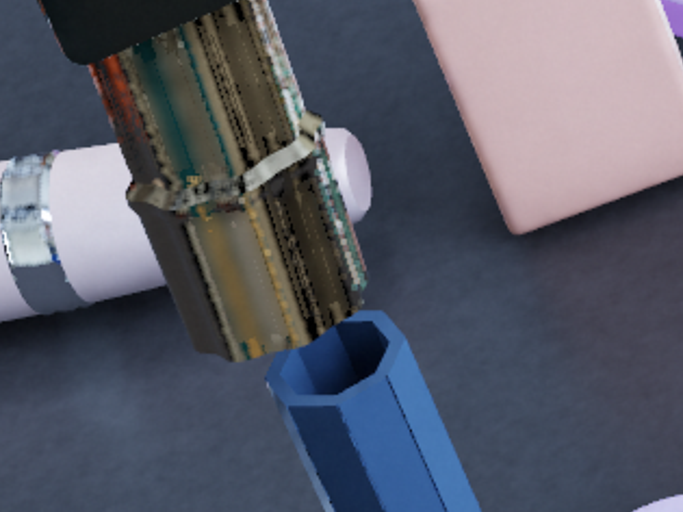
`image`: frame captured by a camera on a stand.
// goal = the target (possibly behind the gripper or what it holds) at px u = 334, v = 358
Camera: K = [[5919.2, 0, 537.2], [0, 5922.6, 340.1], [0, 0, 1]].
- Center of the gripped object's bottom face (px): (281, 312)
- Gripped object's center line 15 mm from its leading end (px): (227, 166)
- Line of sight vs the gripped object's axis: 66°
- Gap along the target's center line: 9.7 mm
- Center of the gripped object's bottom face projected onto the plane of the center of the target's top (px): (317, 391)
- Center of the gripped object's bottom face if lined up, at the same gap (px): (299, 279)

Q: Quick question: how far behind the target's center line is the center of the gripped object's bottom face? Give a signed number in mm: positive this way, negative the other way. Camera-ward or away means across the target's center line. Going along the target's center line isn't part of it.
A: -3.5

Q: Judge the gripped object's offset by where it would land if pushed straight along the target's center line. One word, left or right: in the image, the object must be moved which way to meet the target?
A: right

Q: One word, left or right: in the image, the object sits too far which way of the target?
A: left

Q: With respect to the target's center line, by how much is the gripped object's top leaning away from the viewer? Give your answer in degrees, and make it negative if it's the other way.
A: 12

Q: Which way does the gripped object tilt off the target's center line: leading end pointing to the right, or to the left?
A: Left

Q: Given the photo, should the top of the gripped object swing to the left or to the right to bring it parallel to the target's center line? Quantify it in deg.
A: Left, 4°
